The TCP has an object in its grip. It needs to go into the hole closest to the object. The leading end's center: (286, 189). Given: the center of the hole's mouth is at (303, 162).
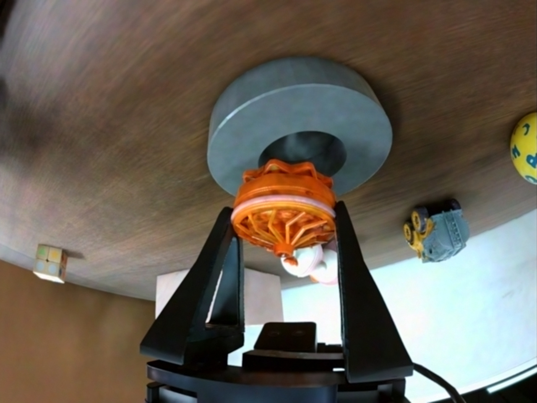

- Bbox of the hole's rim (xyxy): [257, 130, 347, 186]
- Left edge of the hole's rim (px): (258, 170)
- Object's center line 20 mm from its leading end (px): (284, 223)
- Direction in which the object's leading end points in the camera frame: [0.07, -0.85, 0.51]
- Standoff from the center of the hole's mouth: 19.7 mm
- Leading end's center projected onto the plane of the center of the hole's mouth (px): (282, 159)

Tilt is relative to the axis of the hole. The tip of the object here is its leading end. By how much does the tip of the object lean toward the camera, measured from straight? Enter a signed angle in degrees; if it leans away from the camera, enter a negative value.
-4°

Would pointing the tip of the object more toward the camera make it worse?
No

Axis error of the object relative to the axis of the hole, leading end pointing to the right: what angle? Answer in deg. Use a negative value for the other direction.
8

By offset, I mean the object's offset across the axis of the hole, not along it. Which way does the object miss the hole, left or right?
left

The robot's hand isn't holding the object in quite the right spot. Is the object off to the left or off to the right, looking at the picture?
It's off to the left.

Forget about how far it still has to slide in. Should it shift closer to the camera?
No

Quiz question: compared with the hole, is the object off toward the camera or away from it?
Toward it
